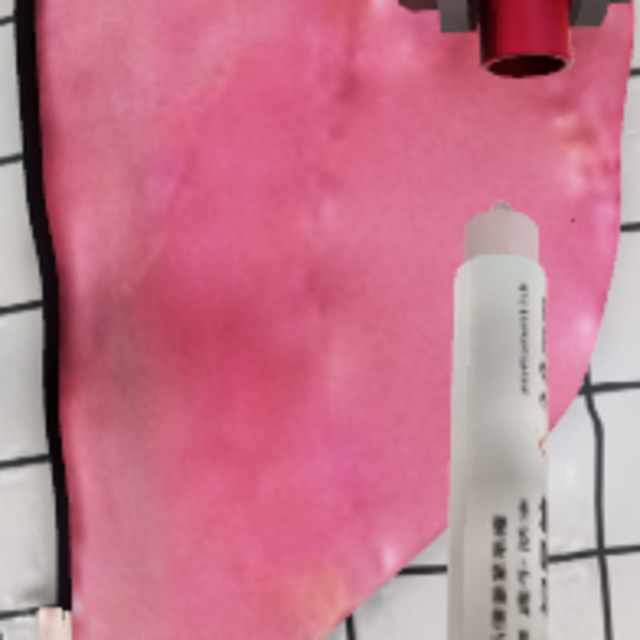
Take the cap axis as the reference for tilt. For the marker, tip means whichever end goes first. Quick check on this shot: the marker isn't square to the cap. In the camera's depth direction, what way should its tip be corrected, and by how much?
Toward the camera, 26°

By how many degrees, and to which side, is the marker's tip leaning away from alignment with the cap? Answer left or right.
3 degrees, right

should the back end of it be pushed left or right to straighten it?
right

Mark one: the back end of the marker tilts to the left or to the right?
left

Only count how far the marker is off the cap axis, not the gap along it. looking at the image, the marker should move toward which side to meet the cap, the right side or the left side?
the right side

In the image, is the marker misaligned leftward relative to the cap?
Yes
